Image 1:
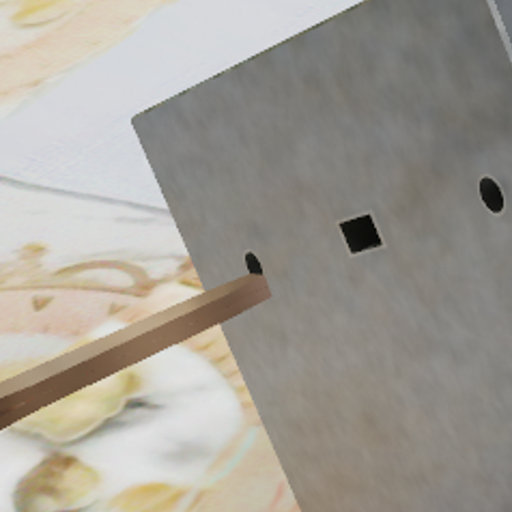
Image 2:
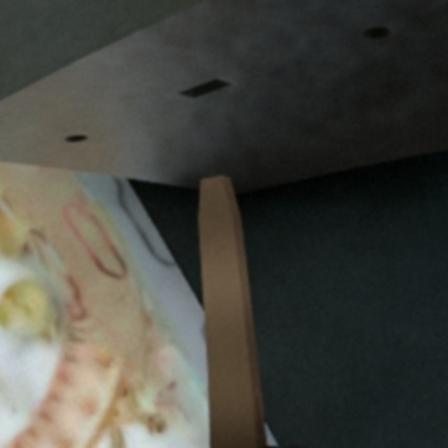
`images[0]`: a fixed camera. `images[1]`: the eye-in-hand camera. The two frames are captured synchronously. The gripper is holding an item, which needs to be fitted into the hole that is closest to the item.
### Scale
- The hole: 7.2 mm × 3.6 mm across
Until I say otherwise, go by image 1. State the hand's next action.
Turn the item 10° anticlockwise, as seen from its rear end. Shift the item 1 mm toward the top of the picture and 1 mm toward the viewer. Then slide it straight in.

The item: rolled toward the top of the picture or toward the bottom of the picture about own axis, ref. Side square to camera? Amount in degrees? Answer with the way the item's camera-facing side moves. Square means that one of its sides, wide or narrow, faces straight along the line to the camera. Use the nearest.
Down, 14°
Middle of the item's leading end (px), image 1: (260, 285)
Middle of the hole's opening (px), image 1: (360, 234)
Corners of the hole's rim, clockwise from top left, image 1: (338, 223), (369, 213), (382, 245), (351, 254)
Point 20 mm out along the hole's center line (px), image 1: (204, 302)
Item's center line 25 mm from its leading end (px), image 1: (48, 382)
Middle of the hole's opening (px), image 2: (204, 88)
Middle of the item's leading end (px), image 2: (215, 178)
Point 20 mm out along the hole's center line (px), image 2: (219, 226)
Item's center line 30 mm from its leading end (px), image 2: (235, 395)
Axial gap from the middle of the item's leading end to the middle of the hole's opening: 13 mm
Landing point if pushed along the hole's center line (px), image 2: (205, 90)
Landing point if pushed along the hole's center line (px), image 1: (361, 241)

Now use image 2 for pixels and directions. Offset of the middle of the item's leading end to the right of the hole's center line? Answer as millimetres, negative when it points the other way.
0
